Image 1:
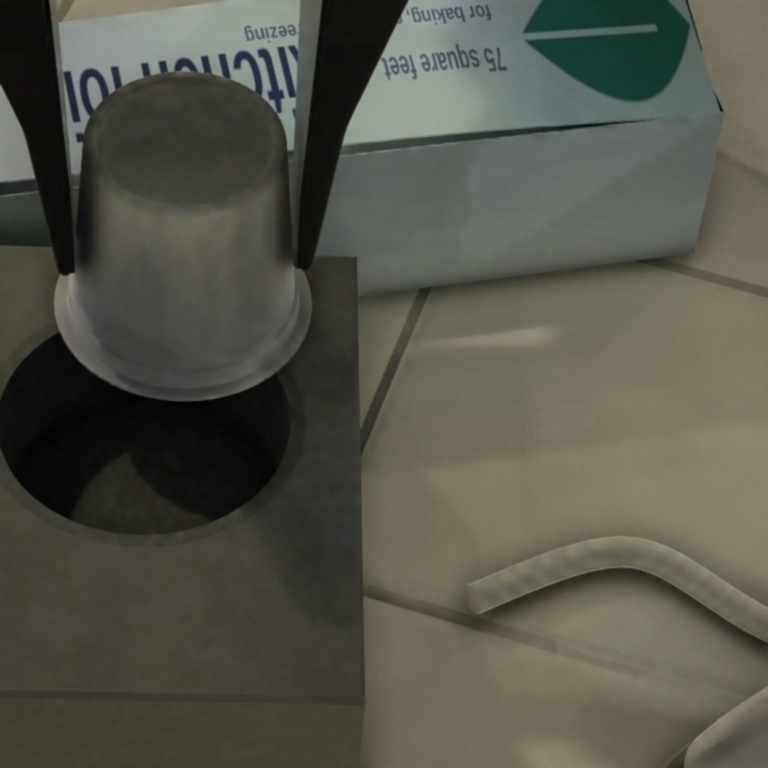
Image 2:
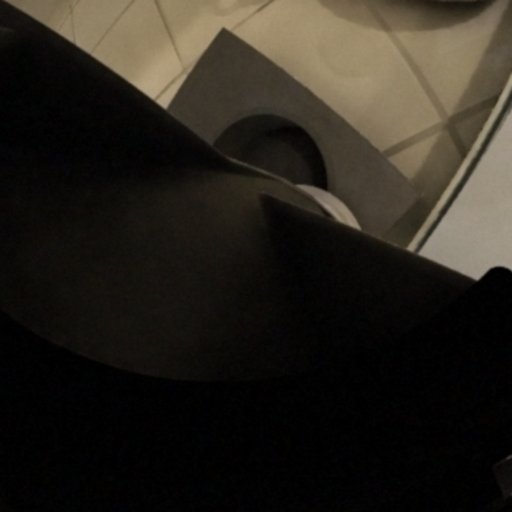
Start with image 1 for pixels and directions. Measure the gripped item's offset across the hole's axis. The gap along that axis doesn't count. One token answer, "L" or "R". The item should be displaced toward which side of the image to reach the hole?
L
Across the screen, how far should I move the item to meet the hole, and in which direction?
8 mm to the left
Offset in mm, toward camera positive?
-30 mm
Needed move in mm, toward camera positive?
30 mm
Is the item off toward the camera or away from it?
away
